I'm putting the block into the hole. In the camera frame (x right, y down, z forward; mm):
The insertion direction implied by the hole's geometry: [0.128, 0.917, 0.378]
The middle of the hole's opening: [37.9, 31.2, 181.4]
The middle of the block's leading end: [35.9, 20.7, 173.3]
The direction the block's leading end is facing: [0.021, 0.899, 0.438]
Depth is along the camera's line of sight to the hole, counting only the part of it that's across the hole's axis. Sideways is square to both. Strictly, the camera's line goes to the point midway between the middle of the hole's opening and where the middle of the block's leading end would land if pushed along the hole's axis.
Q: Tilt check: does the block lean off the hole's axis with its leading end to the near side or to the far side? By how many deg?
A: 3° to the far side

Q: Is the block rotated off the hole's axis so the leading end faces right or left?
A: left

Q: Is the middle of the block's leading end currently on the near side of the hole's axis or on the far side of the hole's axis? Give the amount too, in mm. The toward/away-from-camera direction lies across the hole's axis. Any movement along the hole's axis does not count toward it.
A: 3.5 mm to the near side
